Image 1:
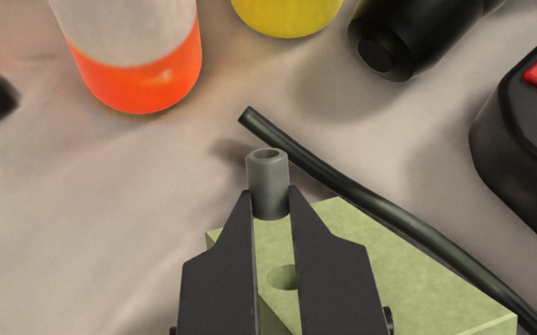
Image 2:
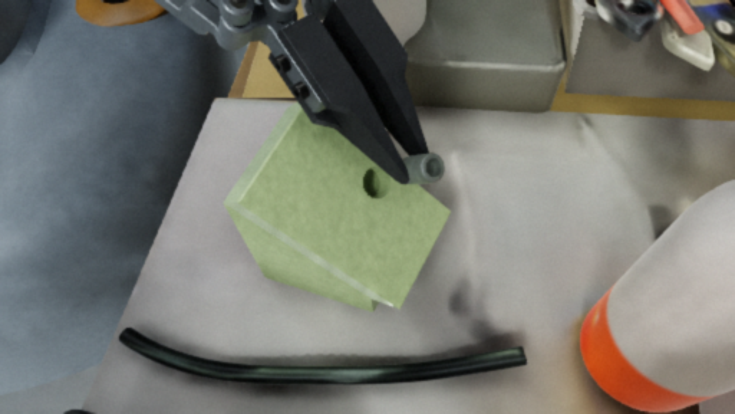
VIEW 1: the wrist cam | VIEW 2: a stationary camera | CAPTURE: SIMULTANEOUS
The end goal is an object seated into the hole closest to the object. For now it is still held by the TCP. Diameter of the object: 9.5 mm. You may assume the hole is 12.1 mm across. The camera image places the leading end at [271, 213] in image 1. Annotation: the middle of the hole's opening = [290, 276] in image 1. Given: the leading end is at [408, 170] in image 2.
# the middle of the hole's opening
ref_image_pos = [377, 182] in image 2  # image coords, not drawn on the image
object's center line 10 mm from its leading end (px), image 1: [267, 173]
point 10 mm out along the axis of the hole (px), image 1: [287, 241]
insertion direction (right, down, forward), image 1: [0.08, 0.93, 0.36]
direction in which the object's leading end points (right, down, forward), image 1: [0.08, 0.93, 0.35]
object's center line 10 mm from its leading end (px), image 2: [425, 168]
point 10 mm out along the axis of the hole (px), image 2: [390, 181]
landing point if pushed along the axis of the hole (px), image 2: [381, 173]
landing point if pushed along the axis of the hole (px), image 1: [277, 281]

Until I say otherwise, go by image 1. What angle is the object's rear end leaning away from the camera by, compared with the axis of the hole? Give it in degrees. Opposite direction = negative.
0.8

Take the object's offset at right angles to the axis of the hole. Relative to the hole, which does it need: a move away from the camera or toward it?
away

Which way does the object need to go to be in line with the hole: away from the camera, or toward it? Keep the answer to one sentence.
It needs to go away from the camera.

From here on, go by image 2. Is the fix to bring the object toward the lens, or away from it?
Toward the lens, 2.2 mm.

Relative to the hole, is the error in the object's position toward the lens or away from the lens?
Away from the lens
